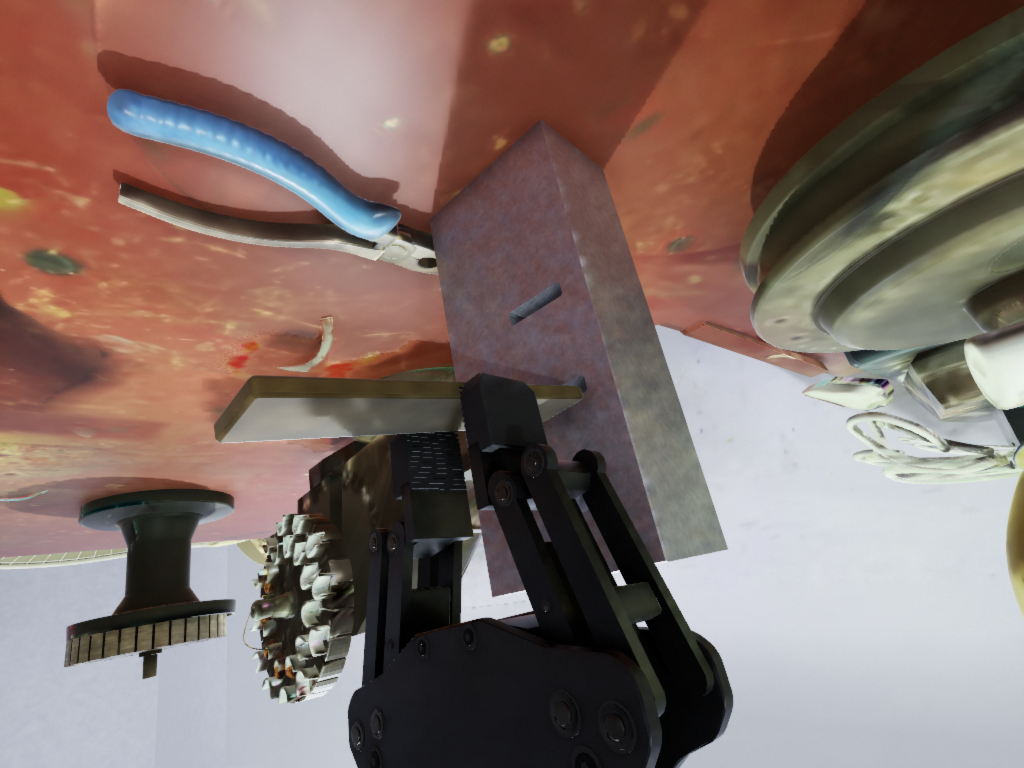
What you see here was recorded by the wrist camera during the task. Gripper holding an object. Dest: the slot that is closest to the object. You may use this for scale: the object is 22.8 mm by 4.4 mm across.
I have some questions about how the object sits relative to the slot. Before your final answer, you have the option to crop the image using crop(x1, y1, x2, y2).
crop(290, 210, 700, 620)
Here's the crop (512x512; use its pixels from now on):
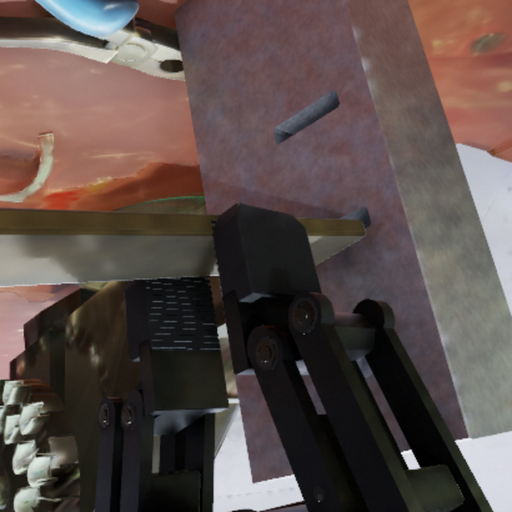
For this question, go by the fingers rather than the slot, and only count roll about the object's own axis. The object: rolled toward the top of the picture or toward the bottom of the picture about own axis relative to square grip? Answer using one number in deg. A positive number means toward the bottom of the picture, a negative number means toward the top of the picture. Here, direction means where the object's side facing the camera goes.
-1
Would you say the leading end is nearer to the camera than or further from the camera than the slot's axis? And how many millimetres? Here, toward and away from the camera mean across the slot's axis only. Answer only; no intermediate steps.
3.8 mm nearer
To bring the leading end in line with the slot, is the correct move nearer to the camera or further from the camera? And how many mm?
3.8 mm further
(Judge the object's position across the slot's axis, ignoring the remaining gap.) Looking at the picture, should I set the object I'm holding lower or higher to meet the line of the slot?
higher
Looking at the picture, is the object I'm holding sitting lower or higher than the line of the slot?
lower
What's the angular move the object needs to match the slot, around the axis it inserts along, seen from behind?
4 degrees clockwise
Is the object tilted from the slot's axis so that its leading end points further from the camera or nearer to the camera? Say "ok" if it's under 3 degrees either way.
ok
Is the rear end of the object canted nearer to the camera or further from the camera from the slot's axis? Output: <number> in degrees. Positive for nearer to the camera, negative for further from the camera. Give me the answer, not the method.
-1
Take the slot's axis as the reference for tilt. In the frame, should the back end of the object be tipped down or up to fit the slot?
up
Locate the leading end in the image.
(334, 246)
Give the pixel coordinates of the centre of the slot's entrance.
(332, 232)
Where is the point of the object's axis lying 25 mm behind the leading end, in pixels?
(263, 247)
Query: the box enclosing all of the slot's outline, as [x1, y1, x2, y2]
[296, 205, 371, 258]
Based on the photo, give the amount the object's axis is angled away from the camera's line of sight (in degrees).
40
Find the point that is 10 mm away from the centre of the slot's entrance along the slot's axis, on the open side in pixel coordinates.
(308, 227)
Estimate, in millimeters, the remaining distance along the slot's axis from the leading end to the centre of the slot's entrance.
3.2 mm
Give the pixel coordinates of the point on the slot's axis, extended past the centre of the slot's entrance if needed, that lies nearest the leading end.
(325, 231)
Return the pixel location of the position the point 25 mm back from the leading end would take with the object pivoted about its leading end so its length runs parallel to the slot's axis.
(266, 233)
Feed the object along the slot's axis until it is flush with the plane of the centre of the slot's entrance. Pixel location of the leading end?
(341, 247)
